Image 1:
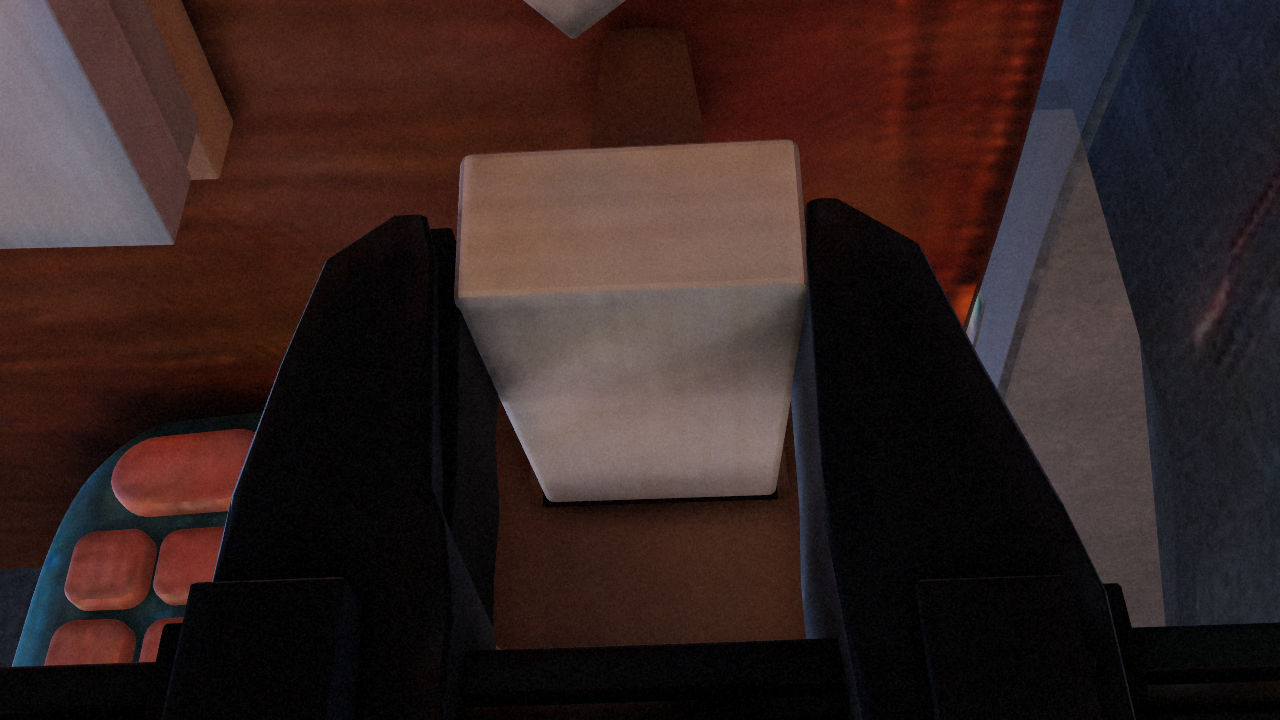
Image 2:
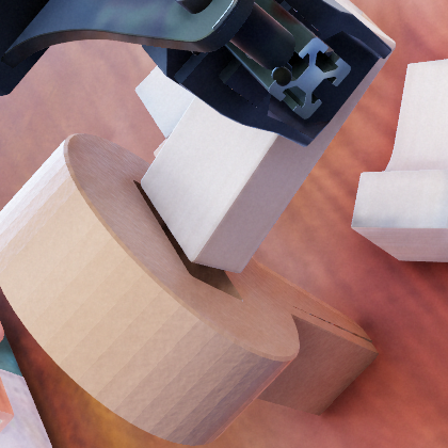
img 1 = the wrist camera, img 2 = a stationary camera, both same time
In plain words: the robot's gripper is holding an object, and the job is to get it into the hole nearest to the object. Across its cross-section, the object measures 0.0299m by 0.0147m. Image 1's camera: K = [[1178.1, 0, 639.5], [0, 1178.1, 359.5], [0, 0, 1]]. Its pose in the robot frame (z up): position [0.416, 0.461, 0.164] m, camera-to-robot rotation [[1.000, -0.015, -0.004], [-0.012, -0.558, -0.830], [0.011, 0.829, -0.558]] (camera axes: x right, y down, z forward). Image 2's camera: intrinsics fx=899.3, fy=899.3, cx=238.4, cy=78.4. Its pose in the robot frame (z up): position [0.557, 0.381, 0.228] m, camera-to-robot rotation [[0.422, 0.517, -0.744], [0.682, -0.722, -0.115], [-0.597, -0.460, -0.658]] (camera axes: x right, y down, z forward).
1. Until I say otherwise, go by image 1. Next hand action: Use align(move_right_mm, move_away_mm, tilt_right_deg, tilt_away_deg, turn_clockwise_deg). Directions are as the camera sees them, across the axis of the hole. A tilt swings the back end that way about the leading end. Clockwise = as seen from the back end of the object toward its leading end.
align(-0.3, 2.4, 2, 11, -1)
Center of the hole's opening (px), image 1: [657, 440]
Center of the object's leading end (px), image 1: [659, 446]
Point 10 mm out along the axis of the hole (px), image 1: [655, 401]
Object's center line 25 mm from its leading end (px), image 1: [650, 375]
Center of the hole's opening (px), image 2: [186, 238]
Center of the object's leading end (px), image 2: [187, 228]
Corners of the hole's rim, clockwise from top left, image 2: [131, 178], [183, 207], [244, 302], [190, 275]
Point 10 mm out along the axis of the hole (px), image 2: [215, 207]
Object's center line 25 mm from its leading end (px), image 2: [246, 139]
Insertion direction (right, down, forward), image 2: [-0.67, 0.73, 0.10]
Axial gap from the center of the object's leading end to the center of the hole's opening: 2.4 mm
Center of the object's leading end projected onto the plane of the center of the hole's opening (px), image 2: [180, 235]
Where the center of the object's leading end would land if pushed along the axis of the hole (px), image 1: [660, 455]
